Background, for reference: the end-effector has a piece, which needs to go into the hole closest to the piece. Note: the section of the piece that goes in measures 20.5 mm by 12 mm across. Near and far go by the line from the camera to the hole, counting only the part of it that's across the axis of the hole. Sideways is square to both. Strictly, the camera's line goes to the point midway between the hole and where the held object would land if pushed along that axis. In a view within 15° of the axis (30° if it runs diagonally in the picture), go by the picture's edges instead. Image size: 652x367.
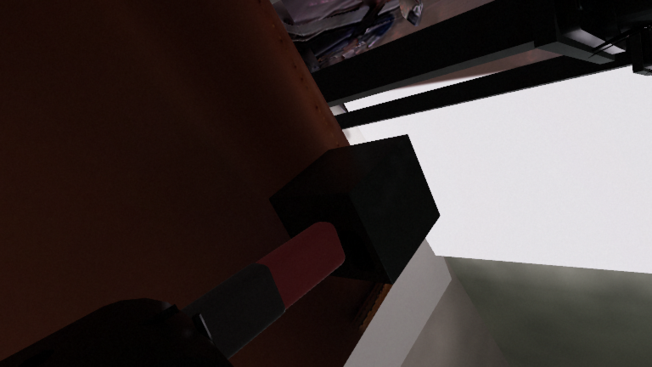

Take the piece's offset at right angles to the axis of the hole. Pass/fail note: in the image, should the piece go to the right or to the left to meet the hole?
To the right
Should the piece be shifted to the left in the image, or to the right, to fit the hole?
It should be shifted to the right.
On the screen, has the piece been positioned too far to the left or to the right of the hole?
It has been positioned too far to the left.
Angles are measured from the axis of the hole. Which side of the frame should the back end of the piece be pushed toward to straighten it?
Right
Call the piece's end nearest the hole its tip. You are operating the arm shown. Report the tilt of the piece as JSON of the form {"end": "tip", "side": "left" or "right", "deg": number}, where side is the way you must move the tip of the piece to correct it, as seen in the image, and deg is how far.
{"end": "tip", "side": "left", "deg": 8}
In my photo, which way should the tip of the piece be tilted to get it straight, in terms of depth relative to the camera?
Toward the camera
